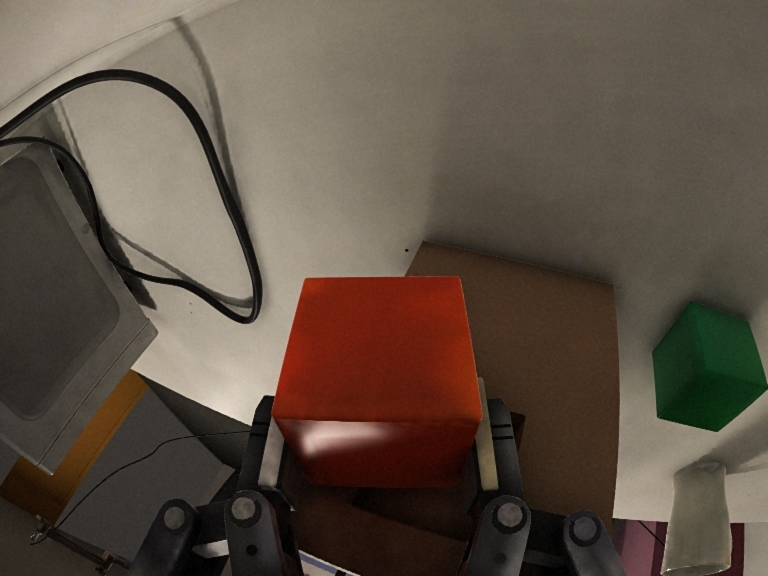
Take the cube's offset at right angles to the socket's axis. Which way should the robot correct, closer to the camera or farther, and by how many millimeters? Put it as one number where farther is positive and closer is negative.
-11.3 mm
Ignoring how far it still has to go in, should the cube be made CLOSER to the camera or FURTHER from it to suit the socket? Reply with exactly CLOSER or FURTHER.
CLOSER
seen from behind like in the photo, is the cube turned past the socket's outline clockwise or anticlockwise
anticlockwise
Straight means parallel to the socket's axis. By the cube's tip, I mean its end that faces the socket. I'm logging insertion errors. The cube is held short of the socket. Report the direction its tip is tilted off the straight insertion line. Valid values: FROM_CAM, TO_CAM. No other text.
TO_CAM
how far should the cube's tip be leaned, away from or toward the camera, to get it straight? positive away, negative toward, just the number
+2°
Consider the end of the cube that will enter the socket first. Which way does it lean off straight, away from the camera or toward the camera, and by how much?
Toward the camera, 2°
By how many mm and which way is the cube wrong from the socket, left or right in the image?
21.4 mm left
